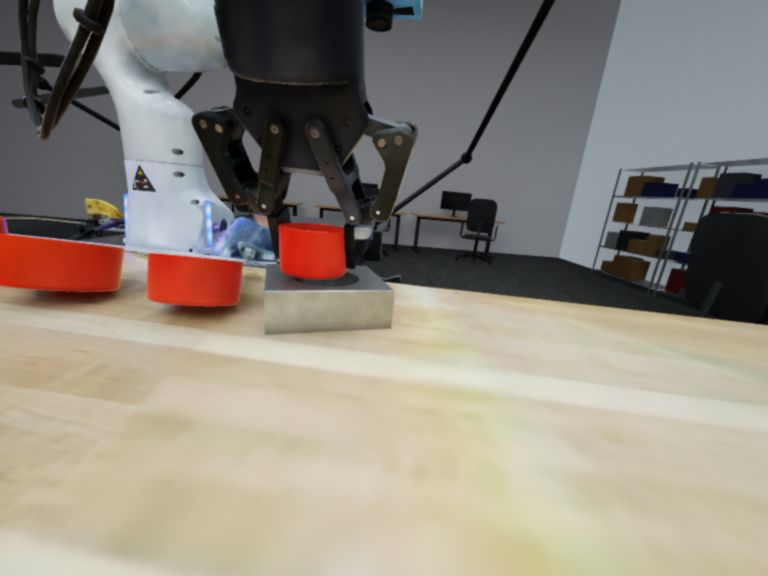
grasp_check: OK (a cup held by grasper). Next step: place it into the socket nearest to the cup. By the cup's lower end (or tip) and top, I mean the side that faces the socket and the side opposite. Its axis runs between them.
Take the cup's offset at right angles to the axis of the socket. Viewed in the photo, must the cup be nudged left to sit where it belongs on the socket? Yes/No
No
